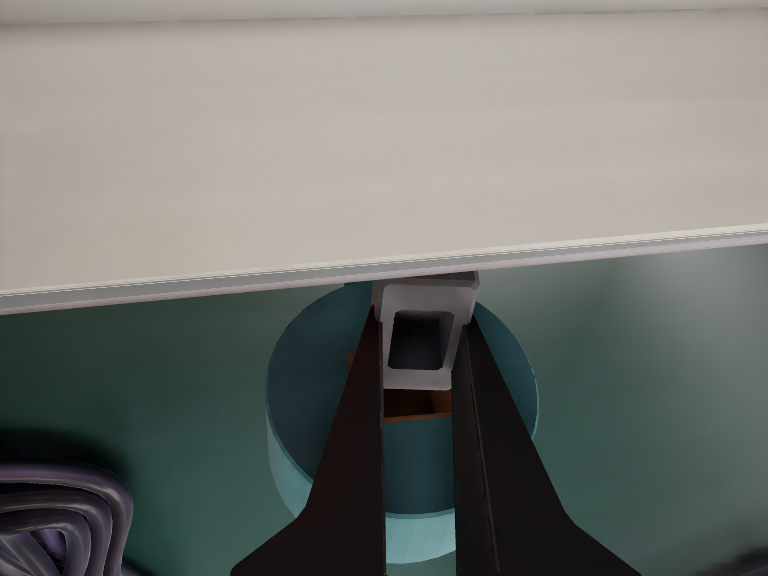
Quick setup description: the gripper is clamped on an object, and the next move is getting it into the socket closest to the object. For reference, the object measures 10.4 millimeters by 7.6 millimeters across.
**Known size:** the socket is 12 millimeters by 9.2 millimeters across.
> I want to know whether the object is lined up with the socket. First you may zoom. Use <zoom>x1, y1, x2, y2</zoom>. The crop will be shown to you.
<zoom>220, 210, 480, 470</zoom>
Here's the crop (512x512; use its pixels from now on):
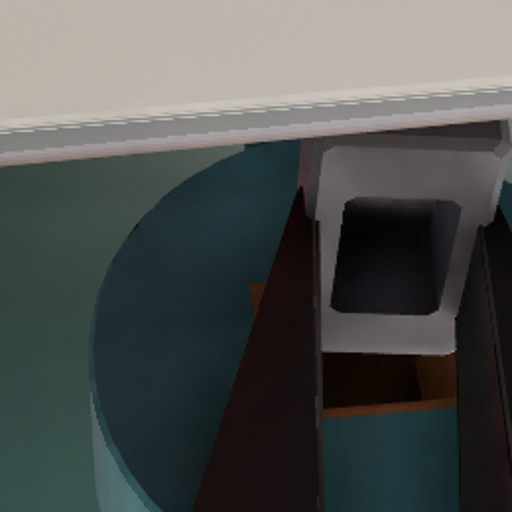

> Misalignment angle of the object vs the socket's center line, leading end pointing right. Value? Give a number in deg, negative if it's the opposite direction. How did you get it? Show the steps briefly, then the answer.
Leading end at (372, 307)
10 mm back along its center line: (390, 204)
If it were straight, that would be at (391, 215)
The difference has a component of 2.7 px left
At about 17.42 px/mm, that's 2.7 / 17.42 = 0.2 mm
Its tail end leans asin(0.2 / 10) = 1° that way, so its leading end points right
Answer: 1

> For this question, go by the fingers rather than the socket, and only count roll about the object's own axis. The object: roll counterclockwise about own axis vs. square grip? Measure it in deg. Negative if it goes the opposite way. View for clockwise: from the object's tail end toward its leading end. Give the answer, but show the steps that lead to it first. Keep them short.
Across its leading end, its midline runs from (289, 304) to (455, 309)
Square in the fingers, that would run from (289, 302) to (455, 311)
So it's rolled about 1° counterclockwise
Answer: 1

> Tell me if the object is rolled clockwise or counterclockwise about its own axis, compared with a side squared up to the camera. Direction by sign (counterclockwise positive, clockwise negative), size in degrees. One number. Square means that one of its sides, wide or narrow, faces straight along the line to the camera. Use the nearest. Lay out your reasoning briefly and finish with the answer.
Across its leading end, its midline runs from (289, 304) to (455, 309)
Square to the camera, that would run from (290, 292) to (455, 322)
So it's rolled about 10° counterclockwise
Answer: 10

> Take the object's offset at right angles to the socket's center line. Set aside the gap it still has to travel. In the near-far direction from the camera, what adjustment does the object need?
Move it farther from the camera.

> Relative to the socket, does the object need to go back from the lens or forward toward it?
Back from the lens, 1.9 mm.

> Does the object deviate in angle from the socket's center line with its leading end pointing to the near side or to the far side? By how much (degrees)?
Near side, 4°

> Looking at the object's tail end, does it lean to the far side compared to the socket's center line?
Yes

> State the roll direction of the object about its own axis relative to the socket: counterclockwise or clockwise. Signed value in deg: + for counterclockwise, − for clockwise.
-7

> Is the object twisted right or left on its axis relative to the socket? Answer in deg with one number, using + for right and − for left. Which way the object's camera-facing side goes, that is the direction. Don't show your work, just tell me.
-7

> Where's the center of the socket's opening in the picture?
(361, 343)

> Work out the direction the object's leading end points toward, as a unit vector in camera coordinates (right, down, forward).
[-0.08, 0.66, 0.75]

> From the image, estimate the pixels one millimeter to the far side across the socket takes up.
12.9

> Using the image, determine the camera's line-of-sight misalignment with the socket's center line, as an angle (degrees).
31°

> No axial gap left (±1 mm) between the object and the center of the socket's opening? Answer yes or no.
No

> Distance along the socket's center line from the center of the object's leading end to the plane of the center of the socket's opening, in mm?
7.7 mm

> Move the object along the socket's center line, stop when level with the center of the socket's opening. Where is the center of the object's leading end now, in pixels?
(360, 368)
